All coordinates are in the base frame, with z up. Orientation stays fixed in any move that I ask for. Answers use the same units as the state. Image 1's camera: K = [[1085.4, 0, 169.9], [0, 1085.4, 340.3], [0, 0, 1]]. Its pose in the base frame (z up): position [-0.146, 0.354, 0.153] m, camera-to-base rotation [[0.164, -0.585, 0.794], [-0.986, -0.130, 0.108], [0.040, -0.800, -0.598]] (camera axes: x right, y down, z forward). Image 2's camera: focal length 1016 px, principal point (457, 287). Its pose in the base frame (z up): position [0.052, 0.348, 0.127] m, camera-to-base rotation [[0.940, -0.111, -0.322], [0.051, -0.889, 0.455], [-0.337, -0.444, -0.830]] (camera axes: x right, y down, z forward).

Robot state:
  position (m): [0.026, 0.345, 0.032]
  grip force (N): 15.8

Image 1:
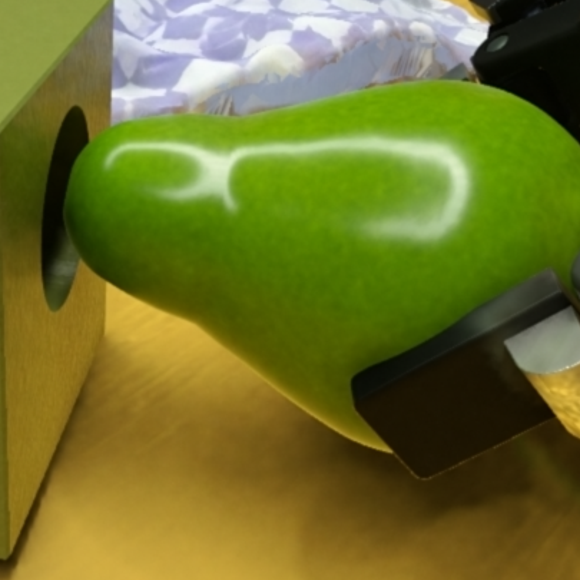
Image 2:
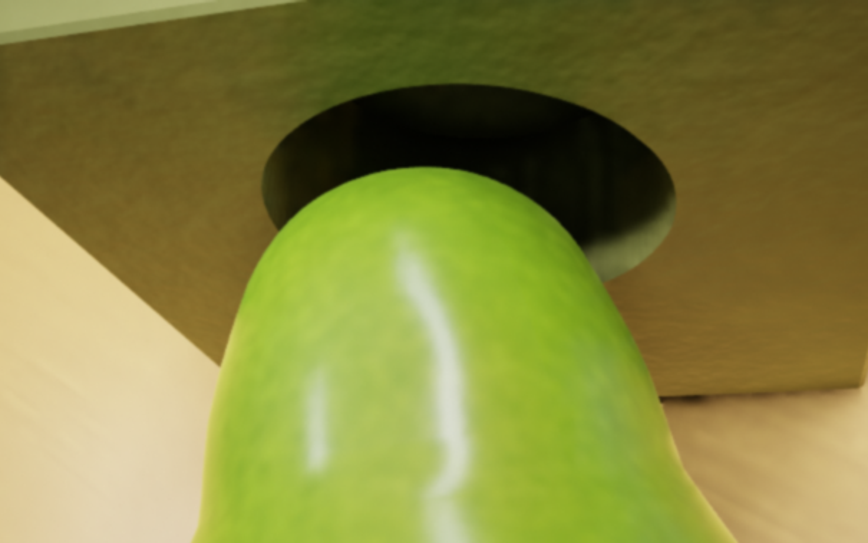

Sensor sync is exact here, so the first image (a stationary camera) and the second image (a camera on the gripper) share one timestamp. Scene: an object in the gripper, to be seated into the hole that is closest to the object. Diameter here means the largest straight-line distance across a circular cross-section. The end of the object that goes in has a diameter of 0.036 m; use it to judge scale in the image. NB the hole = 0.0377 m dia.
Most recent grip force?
15.8 N
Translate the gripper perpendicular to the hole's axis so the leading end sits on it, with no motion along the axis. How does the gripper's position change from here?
[0.004, 0.000, -0.007]
